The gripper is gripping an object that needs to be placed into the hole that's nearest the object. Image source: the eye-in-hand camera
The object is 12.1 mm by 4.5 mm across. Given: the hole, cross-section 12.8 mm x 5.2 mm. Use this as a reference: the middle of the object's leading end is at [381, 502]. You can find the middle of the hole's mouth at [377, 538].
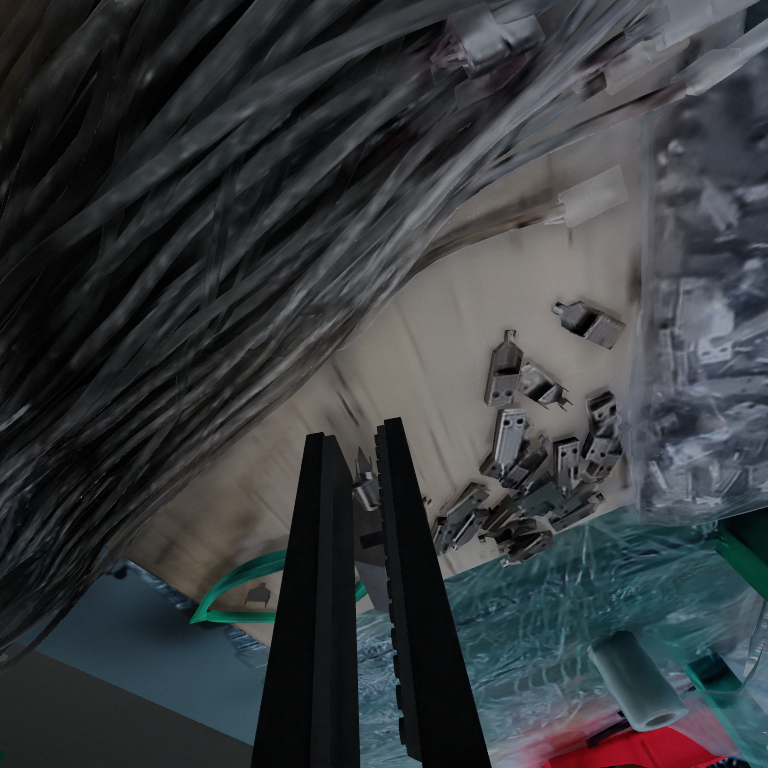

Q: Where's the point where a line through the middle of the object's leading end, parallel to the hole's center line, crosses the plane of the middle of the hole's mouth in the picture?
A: [388, 521]

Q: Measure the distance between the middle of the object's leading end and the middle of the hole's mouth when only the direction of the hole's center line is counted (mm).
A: 12

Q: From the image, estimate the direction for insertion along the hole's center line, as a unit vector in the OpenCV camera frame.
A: [0.20, 0.79, 0.58]

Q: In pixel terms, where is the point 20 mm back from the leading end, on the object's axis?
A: [372, 483]

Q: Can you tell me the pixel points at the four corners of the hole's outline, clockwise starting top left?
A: [359, 536], [393, 526], [396, 539], [361, 549]

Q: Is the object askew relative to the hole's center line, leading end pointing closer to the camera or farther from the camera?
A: Farther

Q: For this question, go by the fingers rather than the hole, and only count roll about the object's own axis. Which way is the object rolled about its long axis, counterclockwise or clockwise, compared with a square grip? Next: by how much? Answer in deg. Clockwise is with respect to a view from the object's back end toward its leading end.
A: 1° counterclockwise

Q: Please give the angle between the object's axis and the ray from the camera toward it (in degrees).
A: 18

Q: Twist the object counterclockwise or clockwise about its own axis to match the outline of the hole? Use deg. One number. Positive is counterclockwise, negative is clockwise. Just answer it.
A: 6

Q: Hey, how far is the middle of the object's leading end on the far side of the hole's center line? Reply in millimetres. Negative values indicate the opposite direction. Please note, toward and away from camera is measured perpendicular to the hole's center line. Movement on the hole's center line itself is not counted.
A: 5

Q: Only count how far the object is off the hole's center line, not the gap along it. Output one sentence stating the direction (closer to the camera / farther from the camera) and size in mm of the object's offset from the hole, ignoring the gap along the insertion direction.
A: The object is 5 mm farther from the camera.
